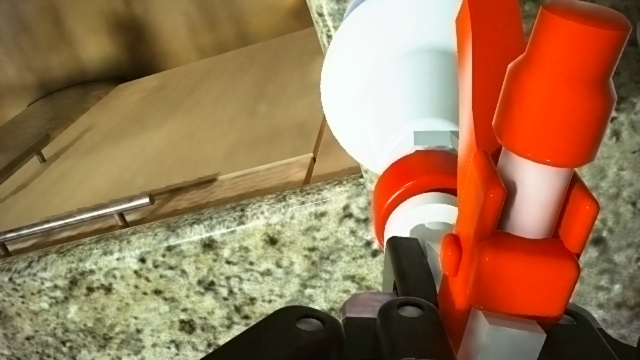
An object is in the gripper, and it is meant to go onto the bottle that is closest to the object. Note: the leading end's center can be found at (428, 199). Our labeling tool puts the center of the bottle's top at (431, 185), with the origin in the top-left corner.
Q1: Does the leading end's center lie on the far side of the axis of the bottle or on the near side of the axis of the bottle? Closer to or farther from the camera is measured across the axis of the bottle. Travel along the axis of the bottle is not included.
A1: Far side

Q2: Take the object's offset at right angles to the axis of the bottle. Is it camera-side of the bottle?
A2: No.

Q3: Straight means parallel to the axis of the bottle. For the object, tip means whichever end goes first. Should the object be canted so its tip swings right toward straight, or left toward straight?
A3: Right

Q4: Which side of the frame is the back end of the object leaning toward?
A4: Right

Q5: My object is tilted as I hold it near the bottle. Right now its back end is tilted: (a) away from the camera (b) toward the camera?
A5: a

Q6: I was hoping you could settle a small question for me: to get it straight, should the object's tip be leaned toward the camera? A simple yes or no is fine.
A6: No

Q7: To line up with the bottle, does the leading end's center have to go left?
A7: No

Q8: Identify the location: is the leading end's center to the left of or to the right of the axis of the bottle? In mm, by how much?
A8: Left, 1 mm
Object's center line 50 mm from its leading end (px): (451, 313)
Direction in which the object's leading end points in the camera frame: [0.03, -0.50, 0.86]
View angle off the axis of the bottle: 26.9°
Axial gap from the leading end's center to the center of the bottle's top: 3 mm
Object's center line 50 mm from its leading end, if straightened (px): (436, 301)
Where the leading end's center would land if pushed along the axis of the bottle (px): (428, 195)
